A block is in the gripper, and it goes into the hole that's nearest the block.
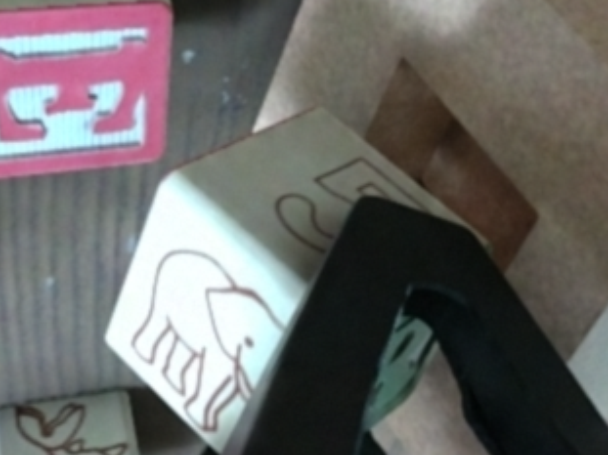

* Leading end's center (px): (368, 251)
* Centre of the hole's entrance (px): (426, 209)
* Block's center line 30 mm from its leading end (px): (215, 344)
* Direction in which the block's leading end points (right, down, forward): [0.58, -0.26, 0.77]
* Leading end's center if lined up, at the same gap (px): (363, 229)
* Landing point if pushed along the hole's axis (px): (431, 231)
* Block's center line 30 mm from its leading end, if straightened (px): (173, 314)
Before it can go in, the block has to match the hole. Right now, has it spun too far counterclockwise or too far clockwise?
counterclockwise
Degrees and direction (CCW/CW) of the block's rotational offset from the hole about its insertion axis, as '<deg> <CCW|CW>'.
3.1 CCW
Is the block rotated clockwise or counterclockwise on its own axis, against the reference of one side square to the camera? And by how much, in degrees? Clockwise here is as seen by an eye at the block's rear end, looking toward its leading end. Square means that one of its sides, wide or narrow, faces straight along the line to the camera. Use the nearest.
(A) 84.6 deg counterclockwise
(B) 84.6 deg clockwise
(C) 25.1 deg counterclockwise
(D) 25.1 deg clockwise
C
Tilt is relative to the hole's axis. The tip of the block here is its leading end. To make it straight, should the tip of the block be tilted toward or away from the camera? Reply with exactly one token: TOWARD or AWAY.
TOWARD
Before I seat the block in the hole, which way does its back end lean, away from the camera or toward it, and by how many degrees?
Toward the camera, by 11.6 degrees.
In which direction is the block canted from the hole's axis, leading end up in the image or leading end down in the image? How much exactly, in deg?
Up, 8.9 deg
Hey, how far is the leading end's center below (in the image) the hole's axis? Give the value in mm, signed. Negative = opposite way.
3
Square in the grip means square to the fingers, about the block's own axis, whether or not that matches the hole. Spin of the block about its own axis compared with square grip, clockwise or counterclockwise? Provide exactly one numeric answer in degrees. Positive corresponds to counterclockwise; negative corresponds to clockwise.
8.0
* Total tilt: 14.6 deg
